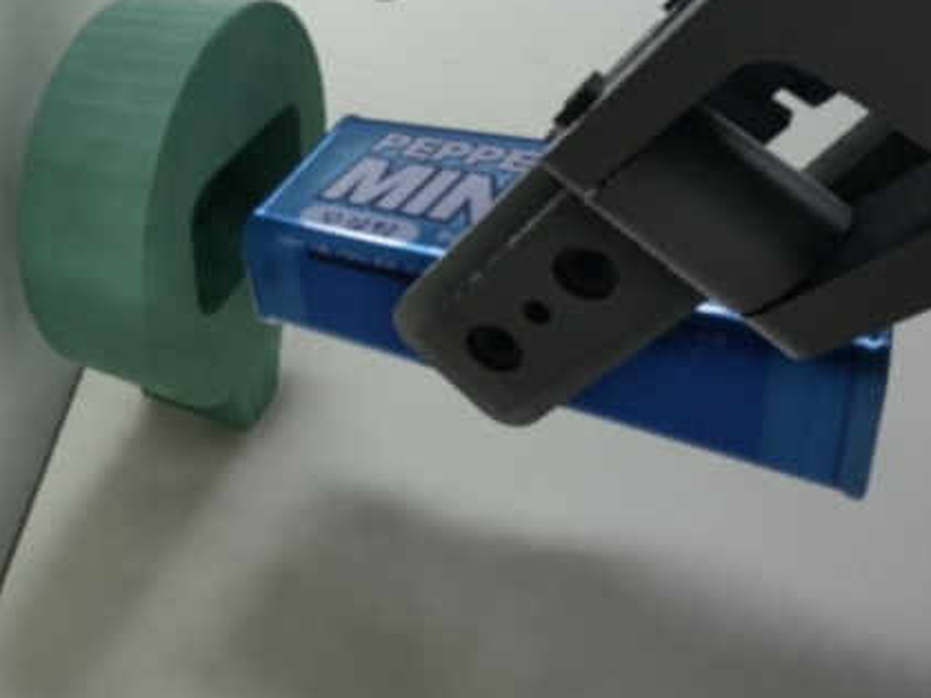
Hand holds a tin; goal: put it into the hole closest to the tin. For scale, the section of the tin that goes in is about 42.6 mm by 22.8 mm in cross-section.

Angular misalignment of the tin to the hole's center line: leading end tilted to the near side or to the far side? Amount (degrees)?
Far side, 8°

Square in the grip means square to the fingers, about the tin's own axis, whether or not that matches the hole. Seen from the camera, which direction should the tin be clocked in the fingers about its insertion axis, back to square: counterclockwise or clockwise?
clockwise

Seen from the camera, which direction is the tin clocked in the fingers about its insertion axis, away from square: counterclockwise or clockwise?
counterclockwise

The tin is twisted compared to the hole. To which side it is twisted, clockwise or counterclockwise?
Counterclockwise

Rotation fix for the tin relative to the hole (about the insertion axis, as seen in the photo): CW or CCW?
CW

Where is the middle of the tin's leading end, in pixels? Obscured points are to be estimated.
(309, 212)

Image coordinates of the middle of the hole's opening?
(253, 203)

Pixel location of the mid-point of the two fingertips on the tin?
(532, 265)

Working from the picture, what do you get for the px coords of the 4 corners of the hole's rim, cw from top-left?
(187, 200), (299, 91), (303, 206), (200, 332)

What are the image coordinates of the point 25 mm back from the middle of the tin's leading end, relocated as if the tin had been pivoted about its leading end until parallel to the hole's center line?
(455, 242)

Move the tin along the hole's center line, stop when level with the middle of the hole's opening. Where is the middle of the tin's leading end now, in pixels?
(253, 200)

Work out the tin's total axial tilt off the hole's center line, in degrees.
8°
